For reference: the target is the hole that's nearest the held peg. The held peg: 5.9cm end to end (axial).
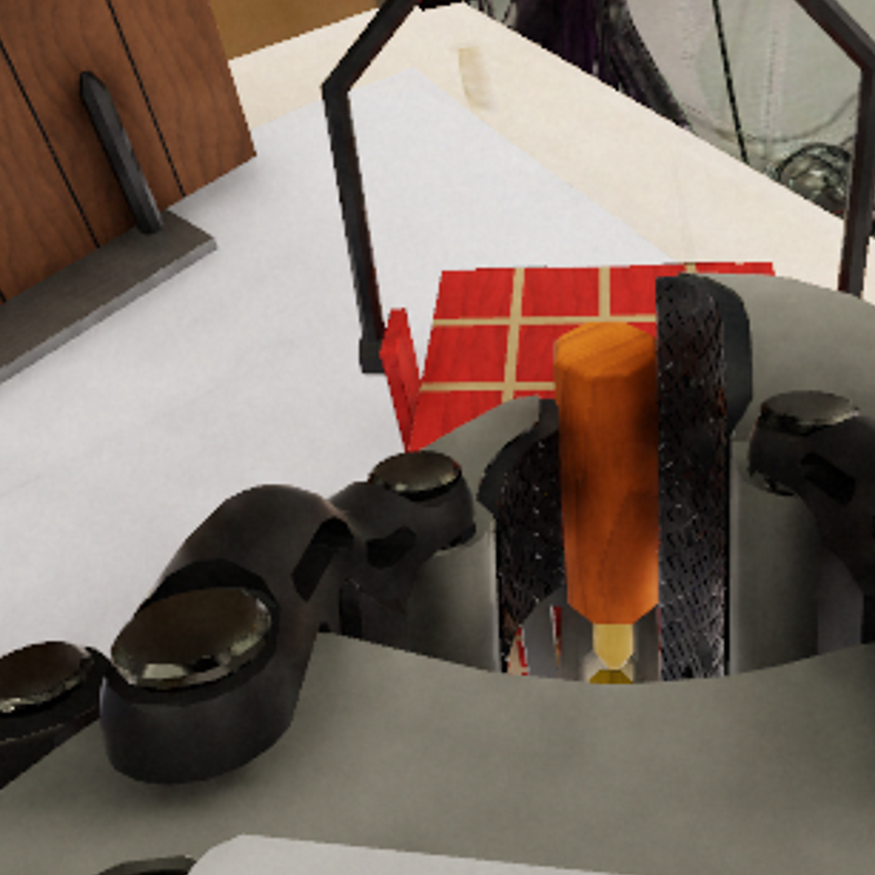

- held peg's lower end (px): x=614, y=662
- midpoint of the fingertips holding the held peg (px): x=608, y=439
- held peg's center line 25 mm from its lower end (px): x=610, y=544
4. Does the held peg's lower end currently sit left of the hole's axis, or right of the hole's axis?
right
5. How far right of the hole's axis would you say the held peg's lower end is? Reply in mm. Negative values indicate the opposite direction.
1
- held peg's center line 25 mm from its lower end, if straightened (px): x=611, y=573
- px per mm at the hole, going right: 6.4
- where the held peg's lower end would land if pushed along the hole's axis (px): x=614, y=668
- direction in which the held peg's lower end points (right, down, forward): [0.07, 0.85, 0.51]
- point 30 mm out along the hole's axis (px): x=605, y=564
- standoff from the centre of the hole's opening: 2 mm
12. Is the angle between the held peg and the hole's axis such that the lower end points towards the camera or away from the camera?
towards
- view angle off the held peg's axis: 39 degrees
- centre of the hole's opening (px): x=609, y=671
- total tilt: 12 degrees
